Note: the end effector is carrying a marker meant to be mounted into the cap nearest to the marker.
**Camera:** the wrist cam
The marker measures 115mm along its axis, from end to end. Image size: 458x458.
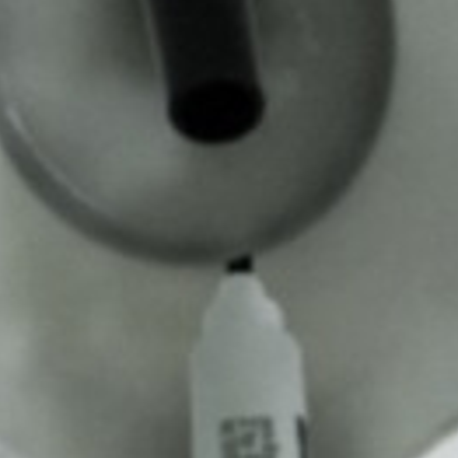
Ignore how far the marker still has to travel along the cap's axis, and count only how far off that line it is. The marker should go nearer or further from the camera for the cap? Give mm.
Nearer, 3.9 mm.
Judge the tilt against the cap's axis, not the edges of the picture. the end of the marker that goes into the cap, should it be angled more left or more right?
left
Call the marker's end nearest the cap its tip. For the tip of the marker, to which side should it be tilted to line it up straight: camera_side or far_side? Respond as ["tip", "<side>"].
["tip", "camera_side"]
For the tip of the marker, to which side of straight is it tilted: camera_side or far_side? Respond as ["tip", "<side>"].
["tip", "far_side"]
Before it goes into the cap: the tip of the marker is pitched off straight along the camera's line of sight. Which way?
Away from the lens
